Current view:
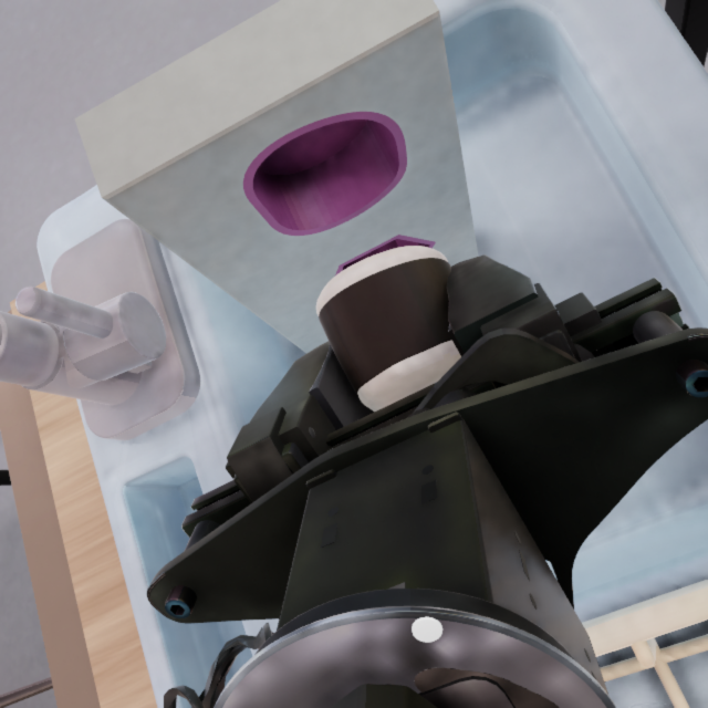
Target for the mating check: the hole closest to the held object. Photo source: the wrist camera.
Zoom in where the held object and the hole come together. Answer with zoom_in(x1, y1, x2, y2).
zoom_in(110, 50, 520, 460)
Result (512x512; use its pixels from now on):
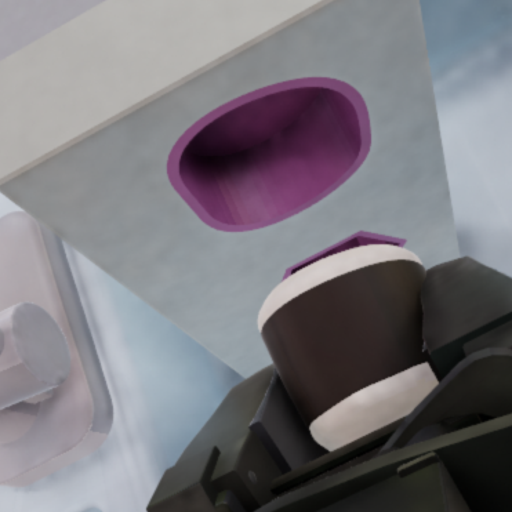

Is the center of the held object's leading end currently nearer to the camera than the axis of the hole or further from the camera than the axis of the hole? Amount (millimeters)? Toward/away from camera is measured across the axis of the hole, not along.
further, 1.9 mm

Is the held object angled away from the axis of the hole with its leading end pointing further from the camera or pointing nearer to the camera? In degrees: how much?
nearer, 1°

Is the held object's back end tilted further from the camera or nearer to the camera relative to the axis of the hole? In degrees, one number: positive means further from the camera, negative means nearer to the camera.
+1
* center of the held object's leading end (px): (331, 284)
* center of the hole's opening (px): (272, 160)
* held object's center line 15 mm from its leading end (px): (361, 348)
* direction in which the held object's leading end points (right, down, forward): [-0.39, -0.87, 0.29]
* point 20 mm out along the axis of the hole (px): (310, 238)
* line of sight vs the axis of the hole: 57°
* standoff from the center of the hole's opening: 30.3 mm
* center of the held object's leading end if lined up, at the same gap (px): (330, 280)
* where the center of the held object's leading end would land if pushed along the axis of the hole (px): (274, 165)
